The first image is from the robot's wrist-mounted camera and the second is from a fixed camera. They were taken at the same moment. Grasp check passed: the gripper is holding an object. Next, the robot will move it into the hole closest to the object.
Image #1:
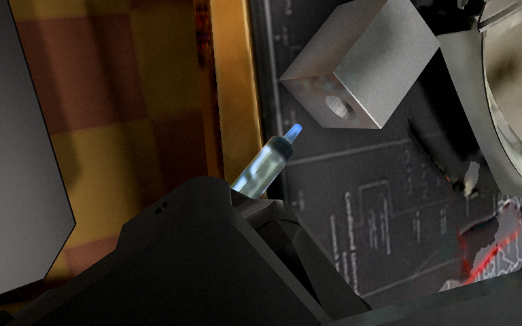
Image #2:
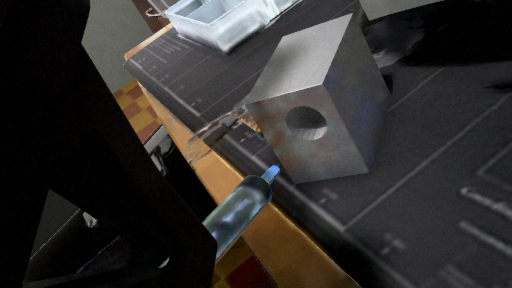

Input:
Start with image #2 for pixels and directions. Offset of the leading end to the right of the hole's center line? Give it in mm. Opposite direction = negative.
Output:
-3.2

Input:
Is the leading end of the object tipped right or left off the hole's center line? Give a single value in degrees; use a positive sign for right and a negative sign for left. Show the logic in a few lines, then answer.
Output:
Leading end at (276, 168)
30 mm back along its center line: (228, 221)
If it were straight, that would be at (246, 235)
The difference has a component of 21.8 px left
At about 3.25 px/mm, that's 21.8 / 3.25 = 6.7 mm
Its rear end leans asin(6.7 / 30) = 13° that way, so its leading end points right
Answer: +13

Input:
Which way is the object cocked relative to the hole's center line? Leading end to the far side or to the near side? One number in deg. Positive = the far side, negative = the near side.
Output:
+3

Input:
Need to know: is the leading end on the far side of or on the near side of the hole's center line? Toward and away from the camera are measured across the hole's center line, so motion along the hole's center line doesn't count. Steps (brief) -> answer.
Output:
Image #2: leading end at (276, 168), hole at (306, 123)
Image #1: leading end at (298, 126), hole at (340, 108)
Let g be the gap along the axis, d the offset away from image #2's camera, and s the offset to the right in image #2
s ≈ -3.2 mm
In image #2 it looks 18.5 mm out along the axis: 0.68 g + 0.74 d + 0.01 s = 18.5
In image #1 it looks -9.4 mm across the axis (right is positive): -0.96 d + 0.28 s = -9.4
Solving: g = 17.6 mm, d = 8.9 mm
Answer: Far side
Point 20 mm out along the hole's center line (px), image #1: (313, 144)
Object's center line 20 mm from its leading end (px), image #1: (271, 159)
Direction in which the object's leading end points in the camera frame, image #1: [0.57, -0.69, 0.46]
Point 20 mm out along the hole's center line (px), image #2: (290, 161)
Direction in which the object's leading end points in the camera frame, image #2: [0.52, -0.51, 0.69]
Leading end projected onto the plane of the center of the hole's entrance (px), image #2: (291, 136)
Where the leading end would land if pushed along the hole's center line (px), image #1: (322, 94)
